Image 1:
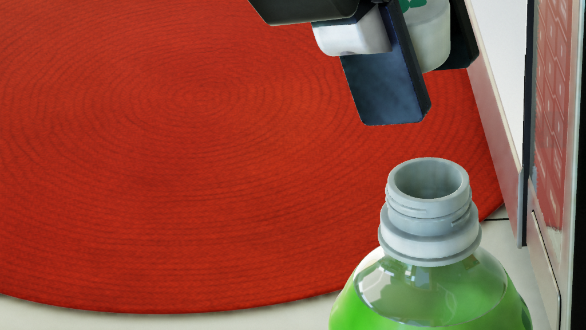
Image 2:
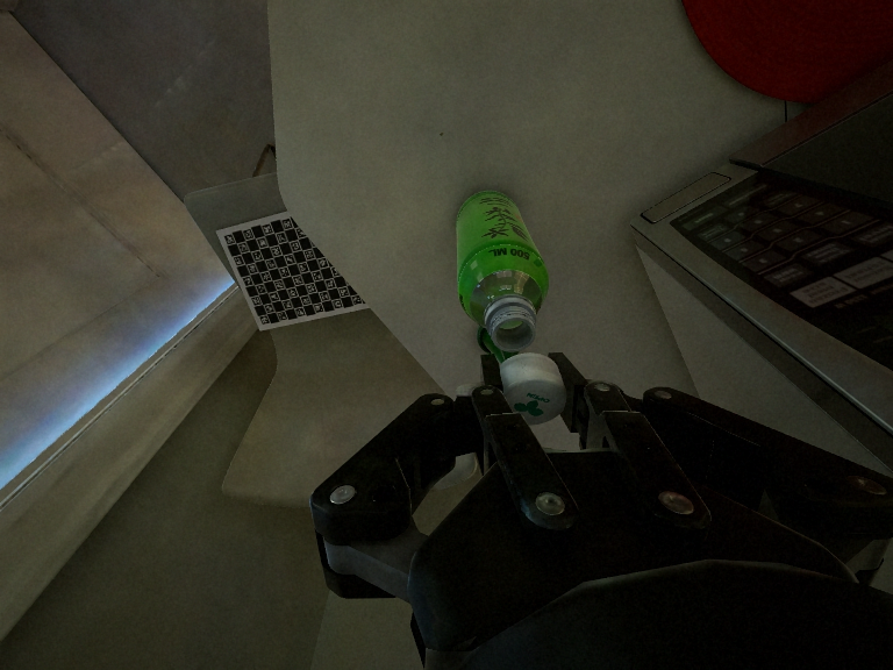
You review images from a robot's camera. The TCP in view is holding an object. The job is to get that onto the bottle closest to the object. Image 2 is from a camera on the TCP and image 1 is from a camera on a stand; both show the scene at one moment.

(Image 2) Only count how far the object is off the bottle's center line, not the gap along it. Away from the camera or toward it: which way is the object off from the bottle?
toward
